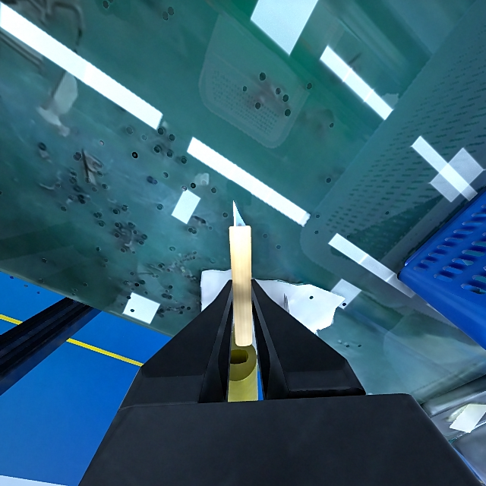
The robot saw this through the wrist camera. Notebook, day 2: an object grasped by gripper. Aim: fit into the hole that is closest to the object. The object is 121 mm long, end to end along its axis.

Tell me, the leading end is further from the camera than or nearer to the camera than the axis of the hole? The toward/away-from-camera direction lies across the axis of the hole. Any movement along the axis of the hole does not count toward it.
Further

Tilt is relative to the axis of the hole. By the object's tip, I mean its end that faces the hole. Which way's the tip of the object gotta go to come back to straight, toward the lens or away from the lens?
Away

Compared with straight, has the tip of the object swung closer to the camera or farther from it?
closer

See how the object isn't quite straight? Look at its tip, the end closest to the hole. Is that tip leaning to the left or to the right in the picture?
Left

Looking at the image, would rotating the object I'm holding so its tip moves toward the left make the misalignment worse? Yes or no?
Yes
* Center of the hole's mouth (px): [236, 356]
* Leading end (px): [243, 343]
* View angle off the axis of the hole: 33°
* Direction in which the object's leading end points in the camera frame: [0.03, 0.97, 0.23]
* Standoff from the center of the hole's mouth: 11.5 mm
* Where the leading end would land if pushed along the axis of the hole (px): [244, 352]
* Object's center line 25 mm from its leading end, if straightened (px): [242, 321]
